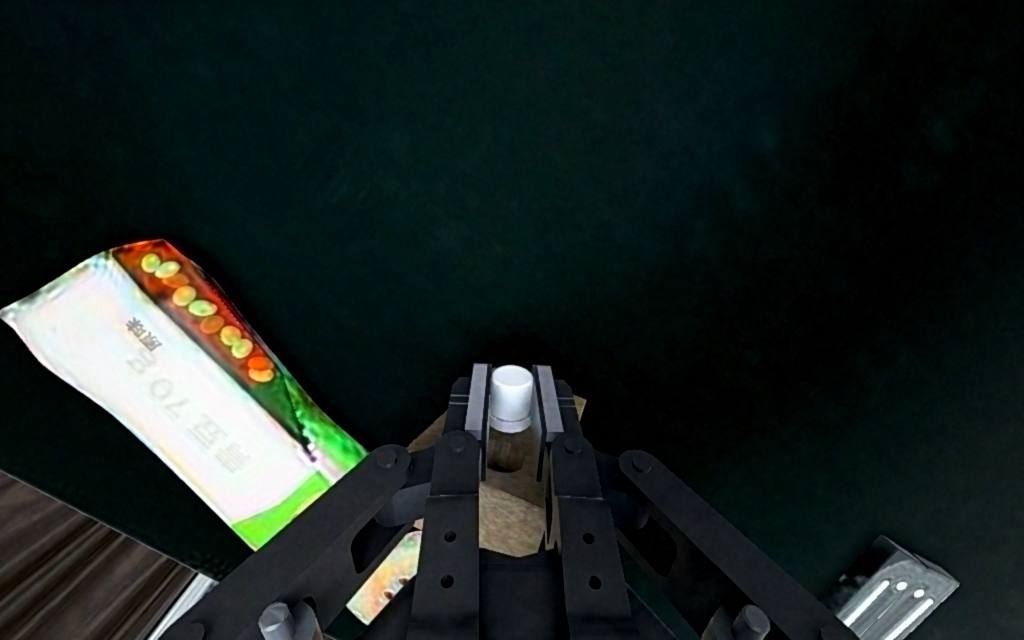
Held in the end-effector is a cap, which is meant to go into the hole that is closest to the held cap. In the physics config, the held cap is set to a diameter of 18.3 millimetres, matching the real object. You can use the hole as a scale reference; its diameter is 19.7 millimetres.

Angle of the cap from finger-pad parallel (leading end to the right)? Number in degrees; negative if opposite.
-1

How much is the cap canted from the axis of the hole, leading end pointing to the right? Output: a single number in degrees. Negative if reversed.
+8

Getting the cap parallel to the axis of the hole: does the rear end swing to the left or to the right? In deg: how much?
Right, 8°

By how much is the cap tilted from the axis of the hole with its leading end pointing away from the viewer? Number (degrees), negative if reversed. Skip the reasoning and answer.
+11

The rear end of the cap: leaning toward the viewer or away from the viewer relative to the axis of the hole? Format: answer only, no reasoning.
Toward

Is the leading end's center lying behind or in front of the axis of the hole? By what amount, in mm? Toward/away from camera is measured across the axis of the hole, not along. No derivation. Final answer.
Behind, 8 mm

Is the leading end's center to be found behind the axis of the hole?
Yes

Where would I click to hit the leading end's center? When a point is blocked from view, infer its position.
(508, 416)

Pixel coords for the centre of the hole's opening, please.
(499, 455)

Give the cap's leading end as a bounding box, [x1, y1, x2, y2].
[484, 401, 532, 433]

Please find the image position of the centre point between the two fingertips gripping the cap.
(510, 395)

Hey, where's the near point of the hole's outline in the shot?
(495, 471)

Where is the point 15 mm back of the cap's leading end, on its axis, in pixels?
(511, 384)

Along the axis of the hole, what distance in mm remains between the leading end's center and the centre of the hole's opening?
12 mm

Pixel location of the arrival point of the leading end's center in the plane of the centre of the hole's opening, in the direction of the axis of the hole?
(501, 443)

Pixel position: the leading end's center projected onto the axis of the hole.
(507, 427)
